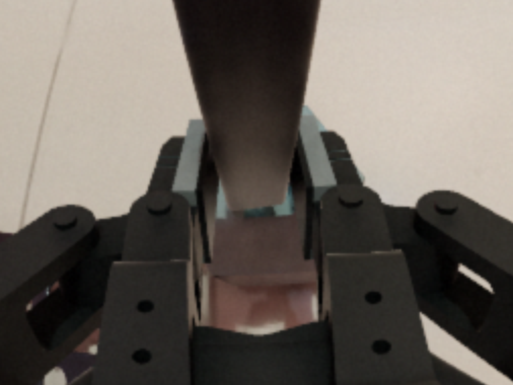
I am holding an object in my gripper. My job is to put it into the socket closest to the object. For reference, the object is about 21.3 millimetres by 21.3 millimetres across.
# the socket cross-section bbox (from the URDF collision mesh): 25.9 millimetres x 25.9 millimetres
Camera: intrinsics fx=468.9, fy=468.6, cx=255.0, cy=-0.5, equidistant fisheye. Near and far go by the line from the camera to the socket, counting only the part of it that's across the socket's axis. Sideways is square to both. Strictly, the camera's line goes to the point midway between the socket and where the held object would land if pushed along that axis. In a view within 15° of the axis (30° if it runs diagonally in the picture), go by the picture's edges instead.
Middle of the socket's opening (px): x=262, y=187
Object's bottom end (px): x=253, y=180
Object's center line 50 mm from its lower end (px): x=250, y=130
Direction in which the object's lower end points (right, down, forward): [0.01, 0.62, 0.78]
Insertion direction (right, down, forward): [0.13, 0.64, 0.76]

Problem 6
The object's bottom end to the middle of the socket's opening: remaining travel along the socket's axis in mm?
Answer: Can't tell exactly from this far: about 14 to 35 mm. A closer look would settle it.
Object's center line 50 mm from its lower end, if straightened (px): x=229, y=126
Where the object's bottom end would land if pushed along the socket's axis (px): x=260, y=196

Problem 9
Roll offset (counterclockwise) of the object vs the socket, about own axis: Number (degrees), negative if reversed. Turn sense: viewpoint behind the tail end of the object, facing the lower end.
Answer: 6

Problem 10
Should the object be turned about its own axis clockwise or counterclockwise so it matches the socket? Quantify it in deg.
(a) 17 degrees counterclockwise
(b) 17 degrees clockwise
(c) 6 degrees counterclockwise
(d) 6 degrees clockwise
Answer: d

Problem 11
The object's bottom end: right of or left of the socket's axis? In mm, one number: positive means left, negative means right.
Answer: 2

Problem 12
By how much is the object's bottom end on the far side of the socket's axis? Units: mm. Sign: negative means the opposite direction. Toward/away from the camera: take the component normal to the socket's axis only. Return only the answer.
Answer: -4

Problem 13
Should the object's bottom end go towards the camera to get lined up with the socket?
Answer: No

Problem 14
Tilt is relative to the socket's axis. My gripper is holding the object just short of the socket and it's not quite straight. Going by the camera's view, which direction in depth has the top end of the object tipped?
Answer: Toward the camera

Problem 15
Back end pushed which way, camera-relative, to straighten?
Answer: Away from the camera.
